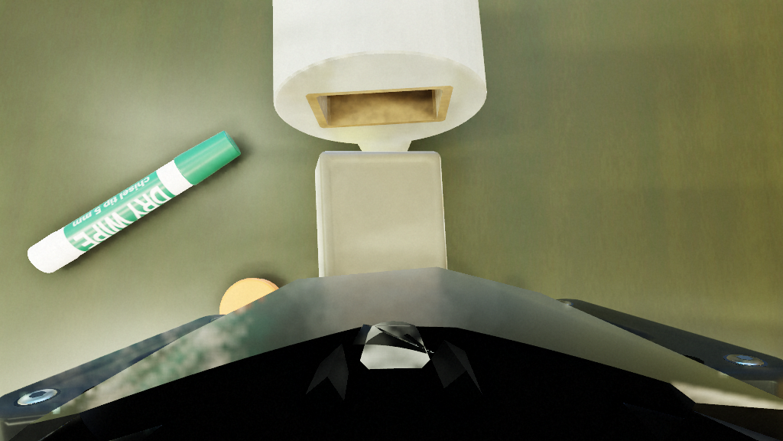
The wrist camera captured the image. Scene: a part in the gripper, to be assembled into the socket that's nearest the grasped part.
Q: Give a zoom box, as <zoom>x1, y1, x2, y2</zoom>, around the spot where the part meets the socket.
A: <zoom>240, 80, 480, 320</zoom>
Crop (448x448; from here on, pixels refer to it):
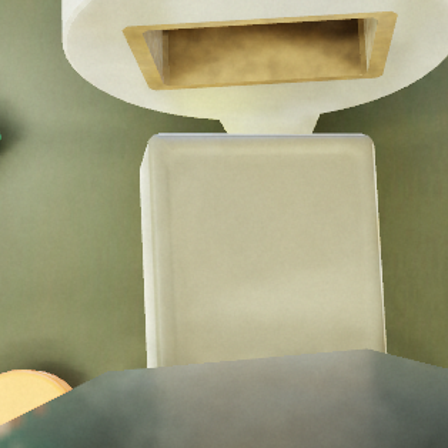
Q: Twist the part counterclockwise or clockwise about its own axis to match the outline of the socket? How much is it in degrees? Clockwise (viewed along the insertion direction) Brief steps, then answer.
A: Across its leading end, its midline runs from (144, 147) to (353, 147)
Matched to the socket, that would run from (145, 153) to (358, 141)
So it's rolled about 14° clockwise
Final answer: 14° counterclockwise
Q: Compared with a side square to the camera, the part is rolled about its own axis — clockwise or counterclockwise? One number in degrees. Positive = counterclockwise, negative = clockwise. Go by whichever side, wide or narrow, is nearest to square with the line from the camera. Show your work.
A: Across its leading end, its midline runs from (144, 147) to (353, 147)
Square to the camera, that would run from (144, 152) to (357, 142)
So it's rolled about 12° clockwise
Final answer: -12
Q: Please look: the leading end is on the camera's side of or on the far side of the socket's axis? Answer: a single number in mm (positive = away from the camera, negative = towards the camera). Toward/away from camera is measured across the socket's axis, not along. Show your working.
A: Leading end at (251, 147), socket at (262, 54)
Gap along the axis ≈ 19.8 mm
Pushed straight in, it lands at (247, 60)
Its miss has a component of 5.1 px away from the camera
Scale that way ≈ 1.93 px/mm
Offset = 5.1 / 1.93 = 2.6 mm
Final answer: 2.6
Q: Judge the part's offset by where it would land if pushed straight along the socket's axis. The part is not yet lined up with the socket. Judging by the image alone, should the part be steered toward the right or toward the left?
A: Toward the right
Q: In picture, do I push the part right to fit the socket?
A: Yes
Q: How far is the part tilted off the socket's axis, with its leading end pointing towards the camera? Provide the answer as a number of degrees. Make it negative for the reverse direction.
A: 6
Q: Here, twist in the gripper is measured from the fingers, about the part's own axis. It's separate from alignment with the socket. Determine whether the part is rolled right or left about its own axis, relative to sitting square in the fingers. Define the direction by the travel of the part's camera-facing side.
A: right
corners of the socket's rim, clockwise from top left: (141, 30), (378, 17), (367, 74), (164, 86)
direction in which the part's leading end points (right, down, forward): [-0.05, -1.00, 0.07]
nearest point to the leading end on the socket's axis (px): (267, 142)
